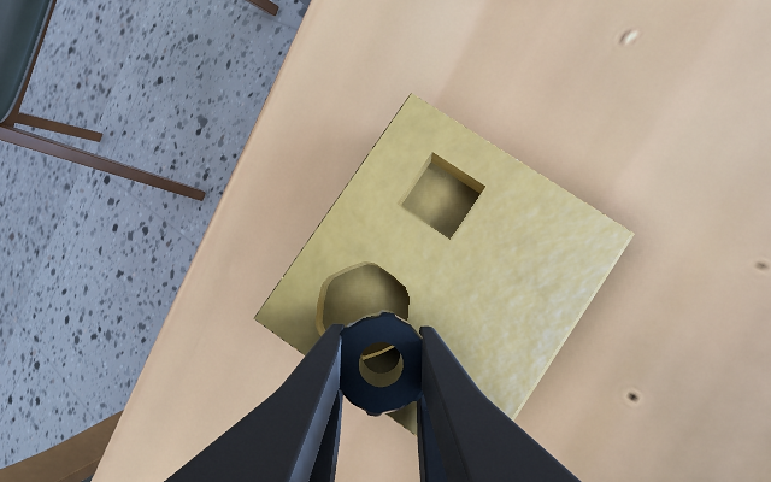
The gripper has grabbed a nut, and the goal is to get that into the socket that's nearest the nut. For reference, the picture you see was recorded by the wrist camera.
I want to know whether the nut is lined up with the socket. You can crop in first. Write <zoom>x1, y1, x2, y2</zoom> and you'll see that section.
<zoom>230, 172, 540, 482</zoom>
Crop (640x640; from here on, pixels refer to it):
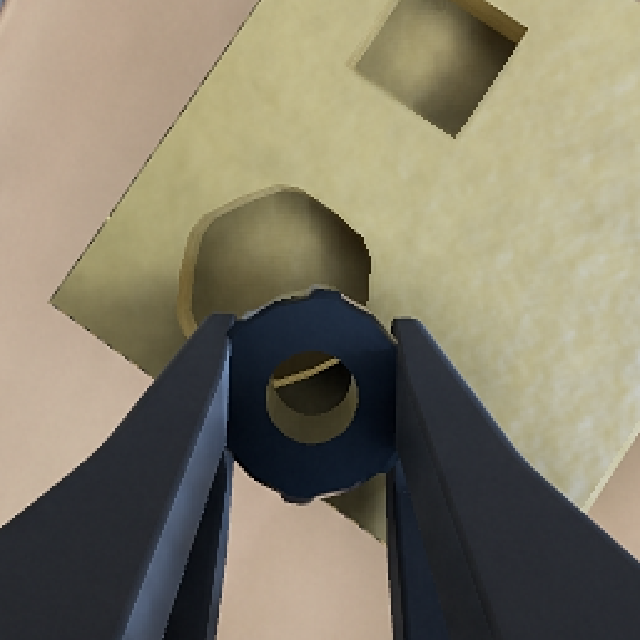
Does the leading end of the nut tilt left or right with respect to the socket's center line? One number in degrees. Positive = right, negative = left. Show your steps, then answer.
Leading end at [312, 374]
10 mm back along its center line: [312, 388]
If it were straight, that would be at [306, 385]
The difference has a component of 6.0 px right
At about 9.24 px/mm, that's 6.0 / 9.24 = 0.6 mm
Its tail end leans asin(0.6 / 10) = 3° that way, so its leading end points left
=> -3
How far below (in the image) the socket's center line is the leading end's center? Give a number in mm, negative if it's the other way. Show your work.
Leading end at [312, 374], socket at [273, 285]
Gap along the axis ≈ 2.0 mm
Pushed straight in, it lands at [313, 372]
Its miss has a component of 87.0 px down in the image
Scale that way ≈ 8.42 px/mm
Offset = 87.0 / 8.42 = 10.3 mm
=> 10.3
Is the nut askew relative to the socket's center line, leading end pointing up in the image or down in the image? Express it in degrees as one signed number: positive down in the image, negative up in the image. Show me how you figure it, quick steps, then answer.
Leading end at [312, 374]
10 mm back along its center line: [312, 388]
If it were straight, that would be at [306, 385]
The difference has a component of 3.0 px down in the image
At about 9.45 px/mm, that's 3.0 / 9.45 = 0.3 mm
Its tail end leans asin(0.3 / 10) = 2° that way, so its leading end points up in the image
=> -2
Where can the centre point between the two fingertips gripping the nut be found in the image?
[312, 355]
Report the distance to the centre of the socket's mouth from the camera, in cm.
12.5 cm
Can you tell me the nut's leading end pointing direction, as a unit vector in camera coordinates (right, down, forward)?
[-0.01, 0.08, 1.00]
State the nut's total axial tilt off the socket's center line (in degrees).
4
